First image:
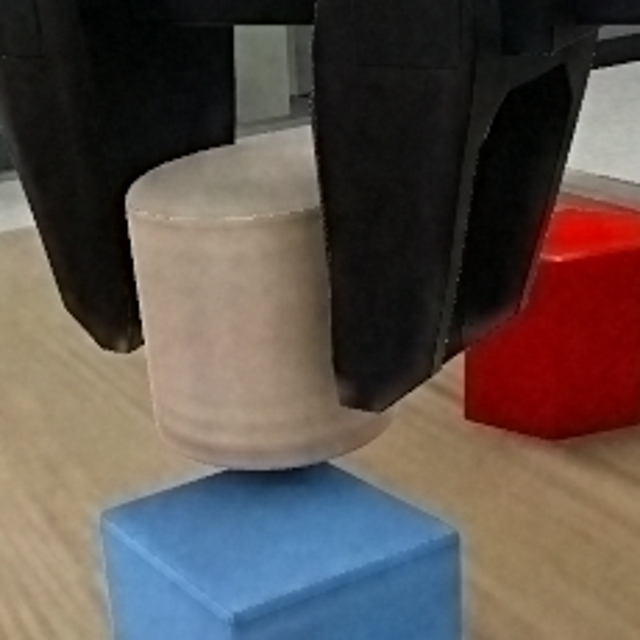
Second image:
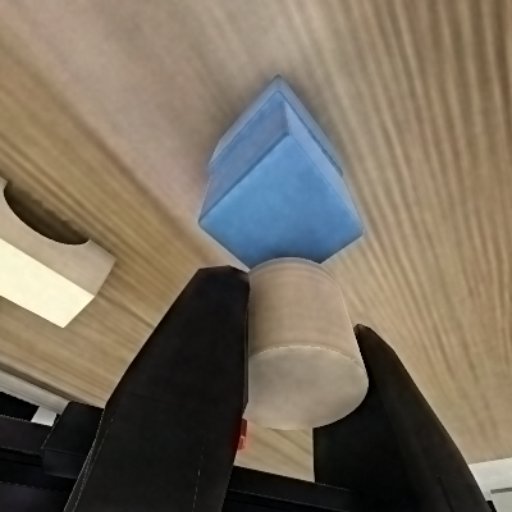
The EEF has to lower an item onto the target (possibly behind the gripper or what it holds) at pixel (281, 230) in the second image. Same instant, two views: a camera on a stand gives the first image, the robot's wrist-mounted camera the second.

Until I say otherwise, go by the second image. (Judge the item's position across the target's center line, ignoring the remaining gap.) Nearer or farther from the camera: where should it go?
nearer
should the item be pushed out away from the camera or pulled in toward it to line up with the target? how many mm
pulled in toward the camera, 19.7 mm
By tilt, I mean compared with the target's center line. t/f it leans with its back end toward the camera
true
